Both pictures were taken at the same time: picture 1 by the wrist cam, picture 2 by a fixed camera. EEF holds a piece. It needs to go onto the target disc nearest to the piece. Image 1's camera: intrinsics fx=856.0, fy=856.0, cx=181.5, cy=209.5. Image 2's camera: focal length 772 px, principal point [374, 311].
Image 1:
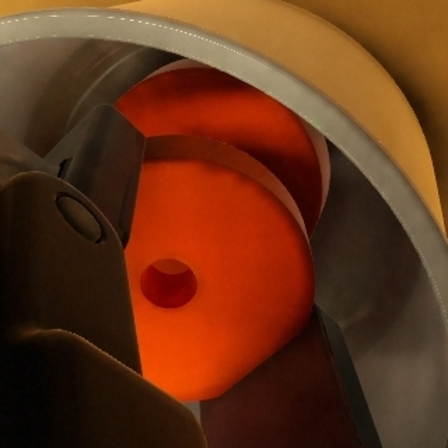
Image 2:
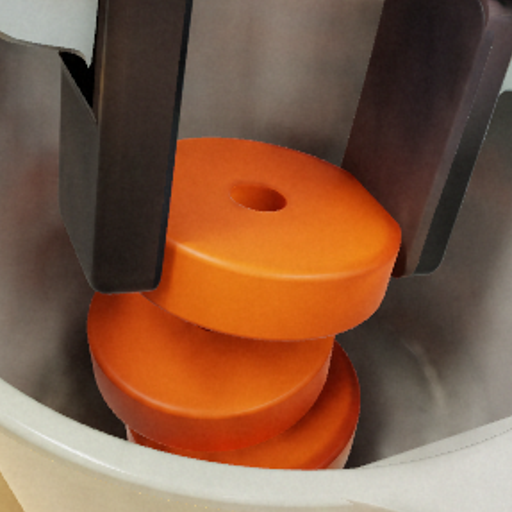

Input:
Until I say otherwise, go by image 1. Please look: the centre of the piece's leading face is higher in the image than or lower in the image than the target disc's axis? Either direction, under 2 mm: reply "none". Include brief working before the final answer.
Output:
Leading end at [178, 255], target disc at [200, 186]
Gap along the axis ≈ 13.1 mm
Pushed straight on, it lands at [202, 220]
Its miss has a component of 33.4 px down in the image
Scale that way ≈ 5.99 px/mm
Offset = 33.4 / 5.99 = 5.6 mm
Final answer: Lower
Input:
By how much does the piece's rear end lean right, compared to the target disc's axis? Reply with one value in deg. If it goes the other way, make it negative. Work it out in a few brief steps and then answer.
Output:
Leading end at [178, 255]
10 mm back along its center line: [176, 289]
If it were straight, that would be at [156, 287]
The difference has a component of 19.8 px right
At about 7.31 px/mm, that's 19.8 / 7.31 = 2.7 mm
Its rear end leans asin(2.7 / 10) = 16° that way, so its leading end points left
Final answer: +16
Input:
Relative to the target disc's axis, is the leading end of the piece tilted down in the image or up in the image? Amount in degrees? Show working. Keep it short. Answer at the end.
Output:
Leading end at [178, 255]
10 mm back along its center line: [176, 289]
If it were straight, that would be at [156, 287]
The difference has a component of 1.3 px down in the image
At about 6.73 px/mm, that's 1.3 / 6.73 = 0.2 mm
Its rear end leans asin(0.2 / 10) = 1° that way, so its leading end points up in the image
Final answer: Up, 1°
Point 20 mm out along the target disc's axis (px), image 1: [160, 238]
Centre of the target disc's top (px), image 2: [215, 311]
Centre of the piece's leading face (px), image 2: [253, 261]
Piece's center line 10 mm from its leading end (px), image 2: [267, 196]
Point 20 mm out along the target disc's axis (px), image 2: [215, 211]
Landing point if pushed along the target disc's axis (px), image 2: [250, 323]
